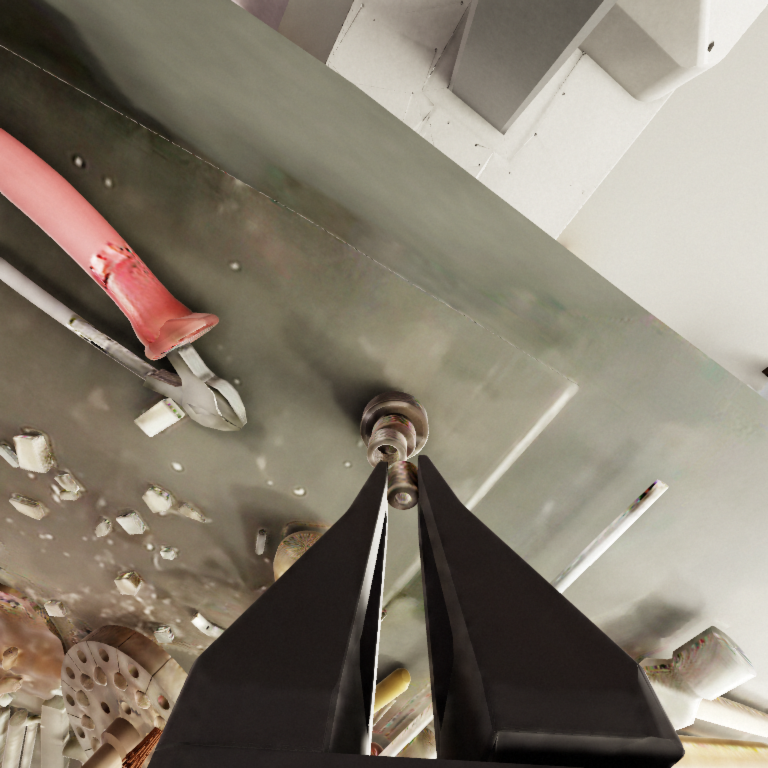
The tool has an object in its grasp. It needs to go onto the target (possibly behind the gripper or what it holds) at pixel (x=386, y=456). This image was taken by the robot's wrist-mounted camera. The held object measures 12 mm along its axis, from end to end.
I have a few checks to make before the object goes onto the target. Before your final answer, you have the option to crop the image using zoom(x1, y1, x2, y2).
zoom(340, 410, 470, 540)
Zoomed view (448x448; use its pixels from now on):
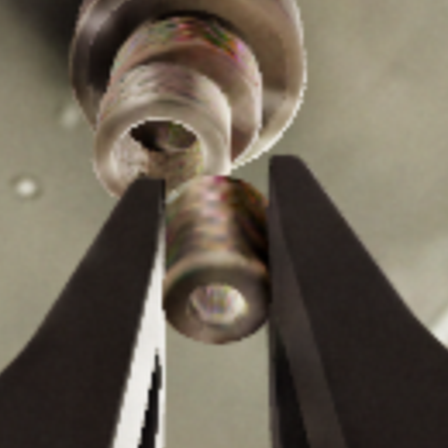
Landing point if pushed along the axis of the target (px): (216, 145)
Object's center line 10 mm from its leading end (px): (217, 287)
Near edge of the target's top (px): (163, 99)
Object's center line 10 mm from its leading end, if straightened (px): (215, 277)
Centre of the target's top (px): (161, 160)
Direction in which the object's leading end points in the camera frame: [0.04, -0.48, 0.88]
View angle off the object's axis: 43.3°
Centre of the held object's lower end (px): (216, 212)

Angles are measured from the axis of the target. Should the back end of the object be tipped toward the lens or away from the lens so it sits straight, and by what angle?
Toward the lens, 6.8°

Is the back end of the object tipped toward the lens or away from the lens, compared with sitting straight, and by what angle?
Away from the lens, 6.8°

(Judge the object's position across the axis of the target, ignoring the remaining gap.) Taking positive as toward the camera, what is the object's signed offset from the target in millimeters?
+2.4 mm

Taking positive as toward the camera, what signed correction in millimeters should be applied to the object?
-2.4 mm
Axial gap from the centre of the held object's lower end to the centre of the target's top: 12.3 mm
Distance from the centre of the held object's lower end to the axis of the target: 6.6 mm
